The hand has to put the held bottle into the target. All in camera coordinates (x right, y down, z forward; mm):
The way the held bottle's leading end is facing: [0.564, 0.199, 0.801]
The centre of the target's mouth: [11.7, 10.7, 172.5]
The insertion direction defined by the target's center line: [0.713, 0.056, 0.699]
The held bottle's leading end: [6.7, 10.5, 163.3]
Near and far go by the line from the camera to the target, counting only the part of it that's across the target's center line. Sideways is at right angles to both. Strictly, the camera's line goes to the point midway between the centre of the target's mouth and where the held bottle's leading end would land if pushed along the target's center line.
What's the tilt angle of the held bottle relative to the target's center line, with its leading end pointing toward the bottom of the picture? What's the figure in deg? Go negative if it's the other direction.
8.0

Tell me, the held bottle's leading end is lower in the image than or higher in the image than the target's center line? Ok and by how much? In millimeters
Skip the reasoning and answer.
Lower, 0.5 mm

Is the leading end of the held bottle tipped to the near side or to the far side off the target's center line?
Far side

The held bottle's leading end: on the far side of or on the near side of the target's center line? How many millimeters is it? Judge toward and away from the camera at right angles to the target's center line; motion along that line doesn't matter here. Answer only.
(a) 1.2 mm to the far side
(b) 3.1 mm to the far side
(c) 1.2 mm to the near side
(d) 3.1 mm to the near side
d
